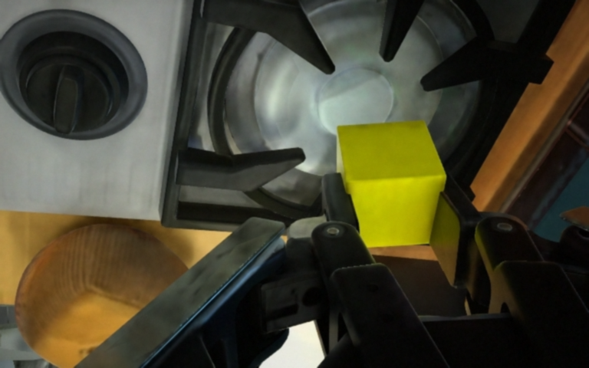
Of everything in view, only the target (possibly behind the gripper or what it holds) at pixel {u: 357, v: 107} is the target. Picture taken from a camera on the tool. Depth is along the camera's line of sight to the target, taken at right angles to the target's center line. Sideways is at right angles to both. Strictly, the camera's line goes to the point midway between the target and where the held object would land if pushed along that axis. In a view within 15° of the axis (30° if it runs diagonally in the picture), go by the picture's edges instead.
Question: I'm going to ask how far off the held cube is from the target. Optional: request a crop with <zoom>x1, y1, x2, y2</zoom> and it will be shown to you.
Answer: <zoom>250, 40, 470, 260</zoom>
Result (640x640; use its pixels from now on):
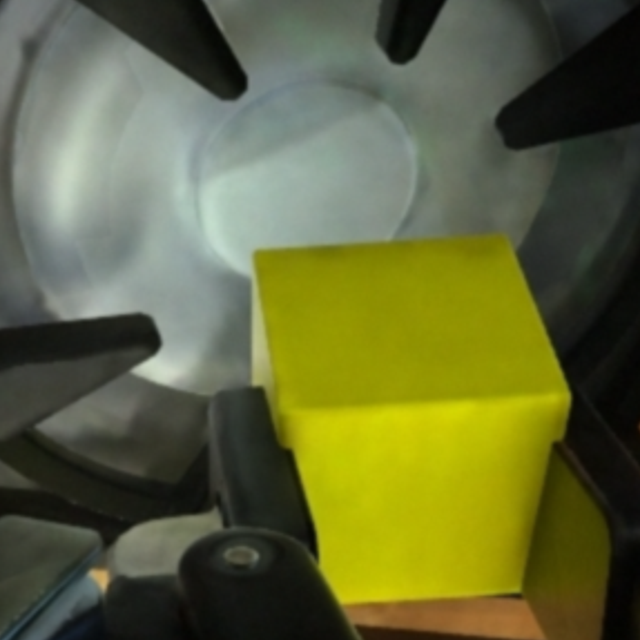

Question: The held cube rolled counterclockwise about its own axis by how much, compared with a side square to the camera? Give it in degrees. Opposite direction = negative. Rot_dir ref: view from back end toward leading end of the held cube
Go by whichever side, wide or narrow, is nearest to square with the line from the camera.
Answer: -14

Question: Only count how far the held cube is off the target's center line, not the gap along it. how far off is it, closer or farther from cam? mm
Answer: farther, 1.3 mm

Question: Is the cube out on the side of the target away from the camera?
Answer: Yes

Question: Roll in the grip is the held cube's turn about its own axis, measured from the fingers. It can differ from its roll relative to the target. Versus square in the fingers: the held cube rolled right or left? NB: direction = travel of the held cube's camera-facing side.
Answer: left

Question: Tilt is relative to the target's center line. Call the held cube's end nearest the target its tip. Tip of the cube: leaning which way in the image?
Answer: Right

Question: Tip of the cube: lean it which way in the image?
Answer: Left
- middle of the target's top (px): (312, 197)
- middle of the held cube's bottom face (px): (372, 339)
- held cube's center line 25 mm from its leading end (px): (409, 482)
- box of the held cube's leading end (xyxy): [251, 230, 507, 437]
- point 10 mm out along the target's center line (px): (334, 234)
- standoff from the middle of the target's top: 30.6 mm
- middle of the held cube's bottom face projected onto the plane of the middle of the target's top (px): (300, 213)
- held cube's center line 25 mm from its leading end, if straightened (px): (446, 470)
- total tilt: 10°
